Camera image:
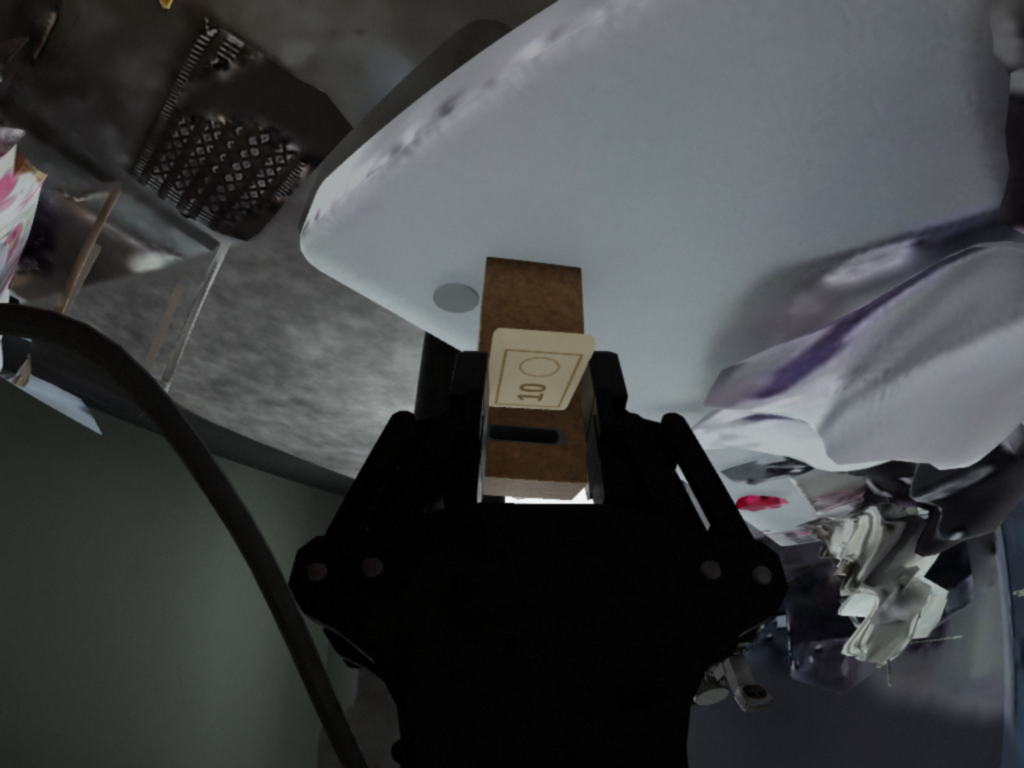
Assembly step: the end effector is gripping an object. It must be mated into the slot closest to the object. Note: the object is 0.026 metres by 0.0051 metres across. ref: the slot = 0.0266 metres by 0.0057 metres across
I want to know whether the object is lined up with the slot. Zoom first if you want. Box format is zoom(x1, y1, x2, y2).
zoom(410, 330, 620, 540)
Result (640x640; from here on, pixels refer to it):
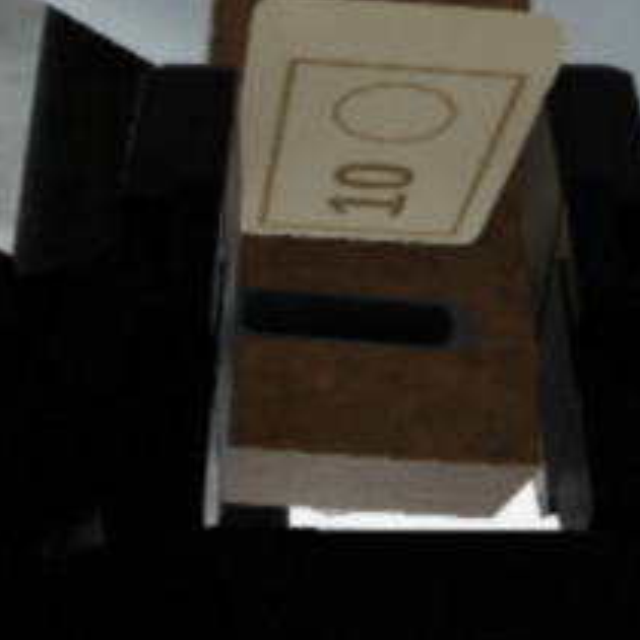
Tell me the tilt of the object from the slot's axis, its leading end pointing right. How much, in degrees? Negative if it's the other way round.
1
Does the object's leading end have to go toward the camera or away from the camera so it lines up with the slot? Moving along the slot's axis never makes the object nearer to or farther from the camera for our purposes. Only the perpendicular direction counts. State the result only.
away
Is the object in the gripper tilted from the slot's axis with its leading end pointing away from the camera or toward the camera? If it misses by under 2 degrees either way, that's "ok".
ok
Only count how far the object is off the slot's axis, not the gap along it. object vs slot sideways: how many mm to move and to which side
3.5 mm, right
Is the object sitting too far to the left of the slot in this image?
Yes
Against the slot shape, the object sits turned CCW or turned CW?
CCW
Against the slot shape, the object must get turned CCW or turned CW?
CW
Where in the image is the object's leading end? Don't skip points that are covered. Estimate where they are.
(352, 222)
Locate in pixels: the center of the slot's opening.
(348, 319)
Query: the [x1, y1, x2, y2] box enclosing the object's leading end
[225, 194, 476, 250]
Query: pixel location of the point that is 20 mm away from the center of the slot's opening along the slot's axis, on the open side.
(374, 255)
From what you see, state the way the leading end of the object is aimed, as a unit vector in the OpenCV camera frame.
[-0.11, 0.46, 0.88]
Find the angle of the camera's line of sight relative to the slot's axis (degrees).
23 degrees
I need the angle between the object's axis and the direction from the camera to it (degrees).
27 degrees
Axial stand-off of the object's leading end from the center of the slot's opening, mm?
37.5 mm
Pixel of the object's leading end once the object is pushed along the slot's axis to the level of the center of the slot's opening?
(306, 348)
